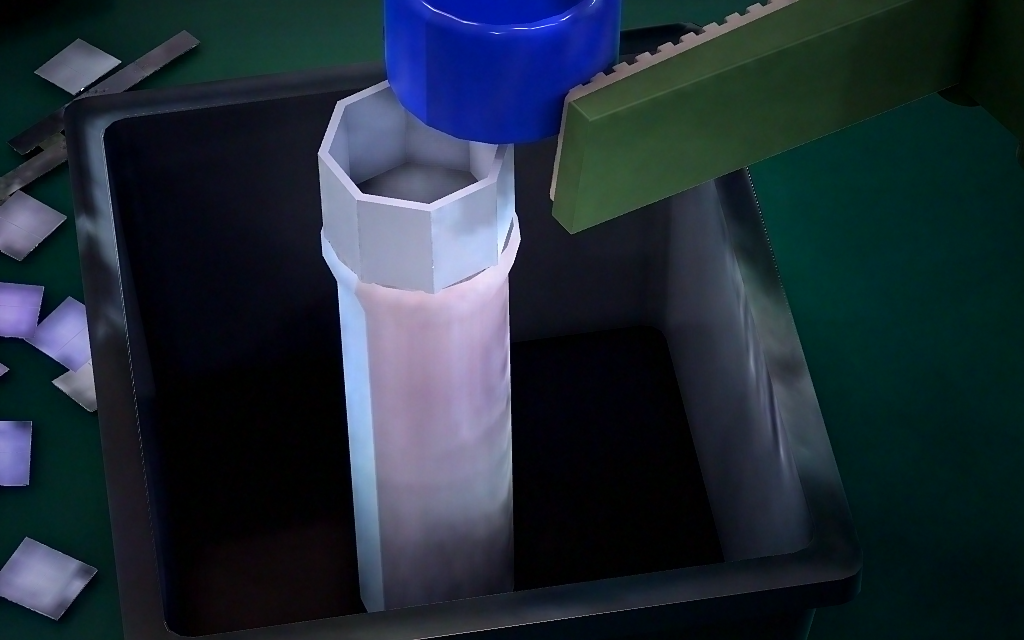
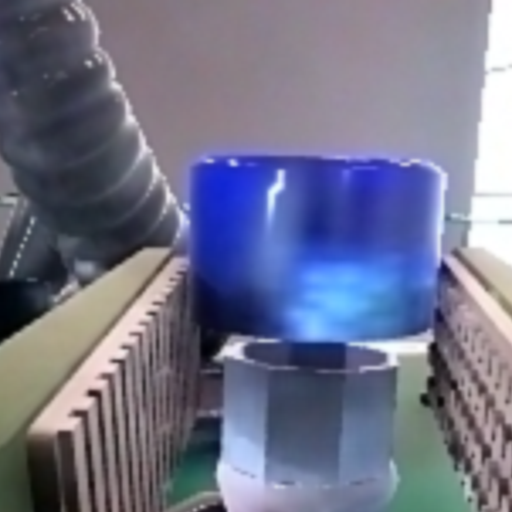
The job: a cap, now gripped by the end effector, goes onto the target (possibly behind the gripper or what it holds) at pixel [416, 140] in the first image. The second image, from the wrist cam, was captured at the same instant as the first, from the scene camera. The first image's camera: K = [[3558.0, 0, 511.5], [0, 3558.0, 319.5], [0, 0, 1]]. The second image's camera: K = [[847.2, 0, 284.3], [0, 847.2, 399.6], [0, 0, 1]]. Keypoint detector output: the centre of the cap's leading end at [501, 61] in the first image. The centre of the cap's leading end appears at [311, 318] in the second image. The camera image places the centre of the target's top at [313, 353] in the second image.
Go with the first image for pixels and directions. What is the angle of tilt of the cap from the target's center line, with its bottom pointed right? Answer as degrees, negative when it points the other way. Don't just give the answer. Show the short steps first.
Bottom at [501, 61]
10 mm back along its center line: [502, 11]
If it were straight, that would be at [500, 11]
The difference has a component of 1.7 px right
At about 6.89 px/mm, that's 1.7 / 6.89 = 0.2 mm
Its top leans asin(0.2 / 10) = 1° that way, so its bottom points left
Answer: -1
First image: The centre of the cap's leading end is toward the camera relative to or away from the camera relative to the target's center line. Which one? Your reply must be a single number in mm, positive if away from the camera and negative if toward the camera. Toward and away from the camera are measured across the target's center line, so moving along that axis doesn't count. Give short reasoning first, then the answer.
The first image: bottom at [501, 61], target at [416, 140]
The second image: bottom at [311, 318], target at [313, 353]
Let g be the gap along the axis, d the offset away from the first image's camera, and s the offset to the right in the first image
s ≈ 13.0 mm
In the first image it looks 11.0 mm out along the axis: 0.71 g + 0.71 d - 0.01 s = 11.0
In the second image it looks 4.9 mm out along the axis: 0.98 g - 0.1 d - 0.15 s = 4.9
Solving: g = 7.8 mm, d = 7.9 mm
Answer: 7.9
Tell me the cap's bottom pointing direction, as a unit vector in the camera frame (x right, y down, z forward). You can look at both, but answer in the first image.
[-0.01, 0.67, 0.74]
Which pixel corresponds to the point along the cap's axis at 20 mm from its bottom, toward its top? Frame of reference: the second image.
[316, 171]
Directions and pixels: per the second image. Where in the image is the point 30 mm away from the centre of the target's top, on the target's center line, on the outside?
[323, 159]
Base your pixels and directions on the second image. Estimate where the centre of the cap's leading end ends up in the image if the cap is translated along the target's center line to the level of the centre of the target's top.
[308, 373]
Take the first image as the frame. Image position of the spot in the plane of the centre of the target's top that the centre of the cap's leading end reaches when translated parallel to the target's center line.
[502, 99]
